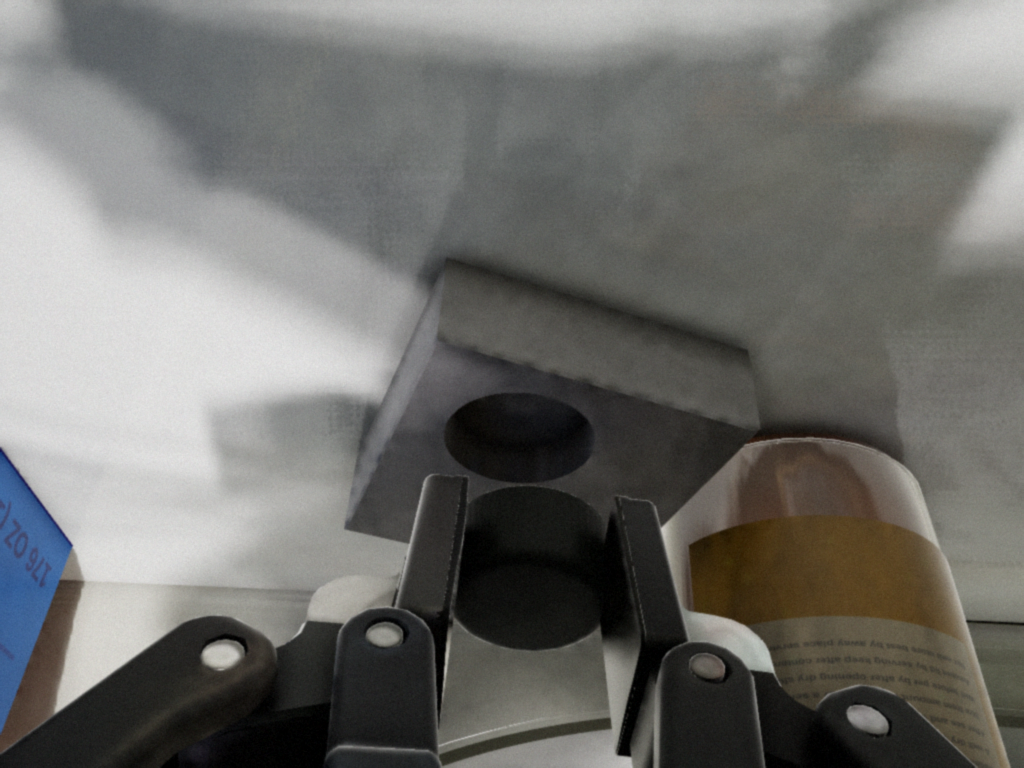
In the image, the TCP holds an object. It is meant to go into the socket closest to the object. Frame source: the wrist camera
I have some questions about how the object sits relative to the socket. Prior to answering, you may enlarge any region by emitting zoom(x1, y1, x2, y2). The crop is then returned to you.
zoom(330, 340, 710, 720)
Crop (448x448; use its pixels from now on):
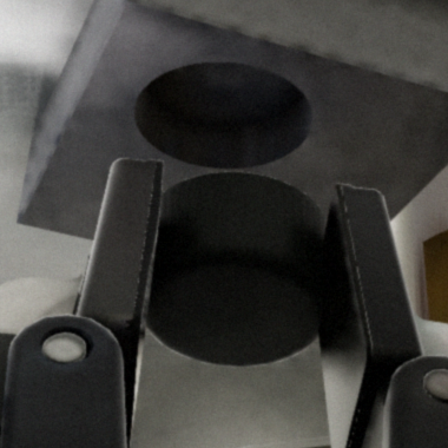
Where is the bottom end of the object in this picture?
(236, 234)
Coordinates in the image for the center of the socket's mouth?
(223, 118)
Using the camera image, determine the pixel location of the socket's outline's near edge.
(225, 62)
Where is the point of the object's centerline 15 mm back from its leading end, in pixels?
(232, 316)
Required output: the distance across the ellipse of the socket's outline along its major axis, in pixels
179 px
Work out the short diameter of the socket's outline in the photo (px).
106 px
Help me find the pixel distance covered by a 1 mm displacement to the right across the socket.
6.0
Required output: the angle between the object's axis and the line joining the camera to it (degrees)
51 deg
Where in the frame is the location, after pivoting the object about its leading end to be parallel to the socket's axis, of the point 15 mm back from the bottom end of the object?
(232, 324)
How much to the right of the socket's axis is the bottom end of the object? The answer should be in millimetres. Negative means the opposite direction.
2.8
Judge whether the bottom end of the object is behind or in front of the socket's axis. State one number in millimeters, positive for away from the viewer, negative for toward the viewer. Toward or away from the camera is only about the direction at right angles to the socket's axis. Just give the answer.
-0.4
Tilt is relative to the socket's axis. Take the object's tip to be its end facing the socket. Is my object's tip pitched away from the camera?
Yes.
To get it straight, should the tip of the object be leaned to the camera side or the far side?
Lean it 9° to the camera side.
